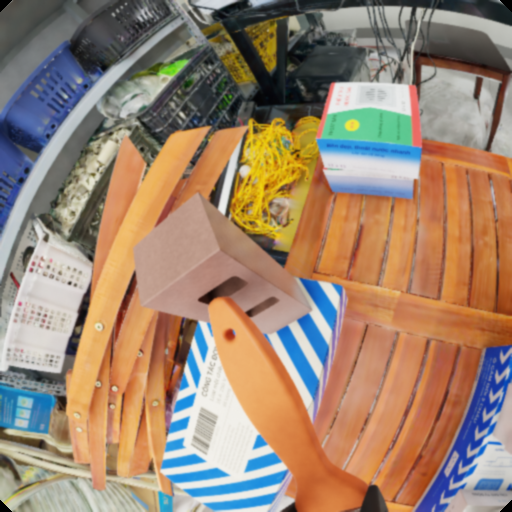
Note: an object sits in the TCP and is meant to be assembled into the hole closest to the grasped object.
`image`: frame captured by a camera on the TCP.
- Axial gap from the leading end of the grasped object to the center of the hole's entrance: 2.7 mm

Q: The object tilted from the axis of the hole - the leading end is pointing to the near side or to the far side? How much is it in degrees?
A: 14° to the near side
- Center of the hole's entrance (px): [223, 291]
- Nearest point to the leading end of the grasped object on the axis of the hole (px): [225, 297]
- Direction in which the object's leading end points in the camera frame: [-0.46, -0.84, 0.29]
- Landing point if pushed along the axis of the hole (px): [215, 292]

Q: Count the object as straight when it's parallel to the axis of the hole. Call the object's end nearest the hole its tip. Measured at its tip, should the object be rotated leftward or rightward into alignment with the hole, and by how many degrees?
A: Rightward, 5°
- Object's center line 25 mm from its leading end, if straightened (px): [239, 355]

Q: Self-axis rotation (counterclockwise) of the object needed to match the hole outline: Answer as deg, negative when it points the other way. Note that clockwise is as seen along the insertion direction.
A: -4

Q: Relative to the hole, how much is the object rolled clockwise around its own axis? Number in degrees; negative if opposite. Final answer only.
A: -4

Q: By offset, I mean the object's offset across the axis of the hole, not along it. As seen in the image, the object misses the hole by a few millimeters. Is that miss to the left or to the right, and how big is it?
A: To the left, 3.1 mm
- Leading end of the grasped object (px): [217, 298]
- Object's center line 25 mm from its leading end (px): [245, 354]
